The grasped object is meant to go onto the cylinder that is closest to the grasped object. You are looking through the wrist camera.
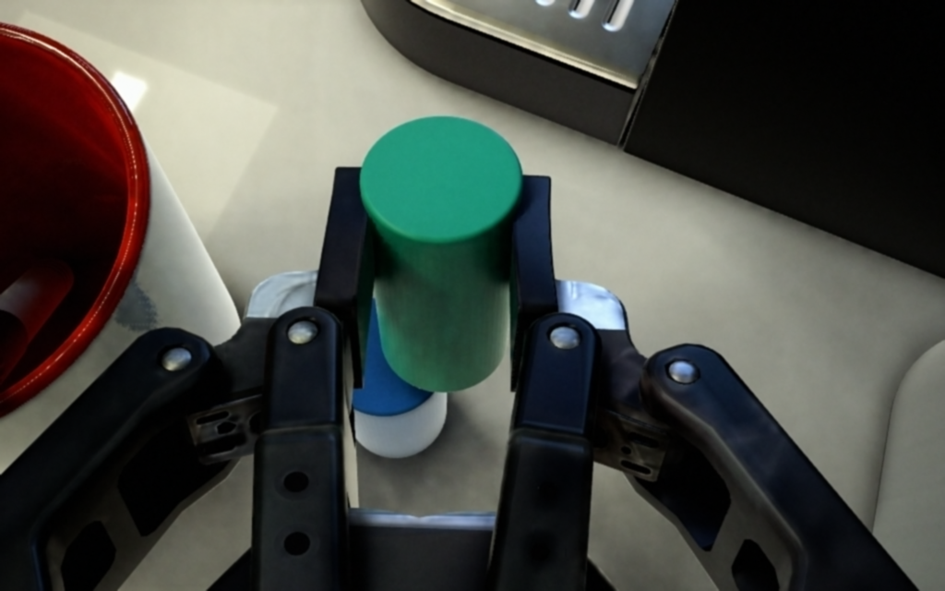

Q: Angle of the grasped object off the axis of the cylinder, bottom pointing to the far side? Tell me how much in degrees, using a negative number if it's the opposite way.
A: -12.8
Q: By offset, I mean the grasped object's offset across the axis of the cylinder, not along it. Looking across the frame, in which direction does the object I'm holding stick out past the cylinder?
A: To the right.
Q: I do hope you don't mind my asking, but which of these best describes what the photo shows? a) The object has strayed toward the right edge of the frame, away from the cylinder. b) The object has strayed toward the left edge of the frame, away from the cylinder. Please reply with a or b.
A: a
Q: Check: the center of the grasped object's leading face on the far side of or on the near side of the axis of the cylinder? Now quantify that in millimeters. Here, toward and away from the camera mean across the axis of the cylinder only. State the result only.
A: 0.6 mm to the far side
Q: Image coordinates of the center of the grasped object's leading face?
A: x=444, y=337
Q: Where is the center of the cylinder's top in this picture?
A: x=385, y=354
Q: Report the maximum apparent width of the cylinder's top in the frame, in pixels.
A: 125
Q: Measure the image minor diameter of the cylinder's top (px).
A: 118
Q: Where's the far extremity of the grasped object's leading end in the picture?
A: x=436, y=284
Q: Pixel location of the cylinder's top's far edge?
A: x=378, y=295
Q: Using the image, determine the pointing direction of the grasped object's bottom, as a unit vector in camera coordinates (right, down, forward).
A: [-0.01, 0.53, 0.85]
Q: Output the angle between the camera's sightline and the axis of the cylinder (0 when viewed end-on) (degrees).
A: 16.0
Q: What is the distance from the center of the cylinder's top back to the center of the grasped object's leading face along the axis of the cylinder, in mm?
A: 5.9
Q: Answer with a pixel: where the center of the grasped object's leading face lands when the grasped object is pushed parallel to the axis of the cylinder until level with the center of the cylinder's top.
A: x=444, y=344
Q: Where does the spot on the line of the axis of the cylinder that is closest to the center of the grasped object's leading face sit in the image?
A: x=383, y=347
